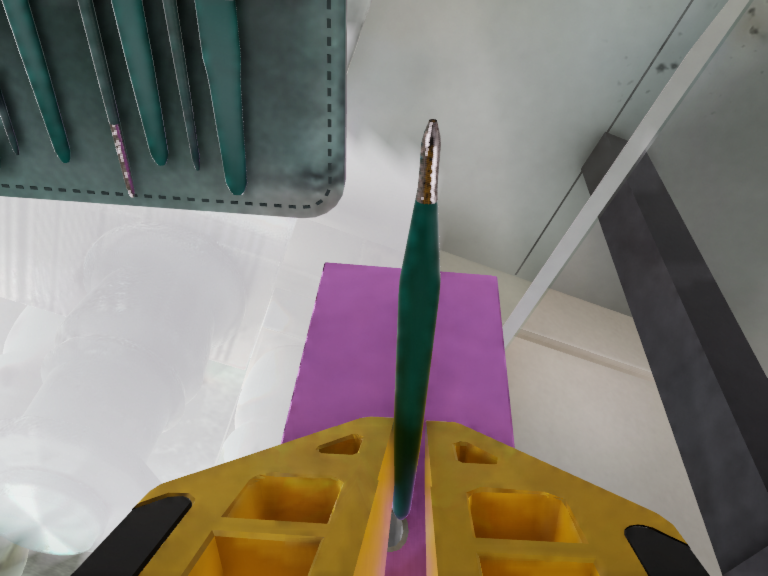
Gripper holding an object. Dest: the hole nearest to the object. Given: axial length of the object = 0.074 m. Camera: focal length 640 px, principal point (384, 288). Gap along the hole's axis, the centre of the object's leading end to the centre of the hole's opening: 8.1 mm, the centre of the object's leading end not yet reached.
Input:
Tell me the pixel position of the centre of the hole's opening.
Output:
(379, 527)

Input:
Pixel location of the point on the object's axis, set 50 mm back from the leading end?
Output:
(419, 302)

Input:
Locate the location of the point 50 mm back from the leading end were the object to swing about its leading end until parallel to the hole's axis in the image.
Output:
(425, 295)

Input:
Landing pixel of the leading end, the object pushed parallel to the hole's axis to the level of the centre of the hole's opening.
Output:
(398, 540)

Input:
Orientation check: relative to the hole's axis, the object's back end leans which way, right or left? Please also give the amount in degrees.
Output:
left, 1°

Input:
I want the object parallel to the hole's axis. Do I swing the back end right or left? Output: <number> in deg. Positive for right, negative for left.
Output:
1

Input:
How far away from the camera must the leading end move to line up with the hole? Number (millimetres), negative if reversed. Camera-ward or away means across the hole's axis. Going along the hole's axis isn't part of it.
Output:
2

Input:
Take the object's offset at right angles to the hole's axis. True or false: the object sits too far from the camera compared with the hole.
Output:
False

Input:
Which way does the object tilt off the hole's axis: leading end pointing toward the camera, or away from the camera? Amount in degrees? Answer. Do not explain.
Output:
away, 2°

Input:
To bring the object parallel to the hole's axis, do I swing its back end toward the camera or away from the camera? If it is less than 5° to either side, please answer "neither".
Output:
neither
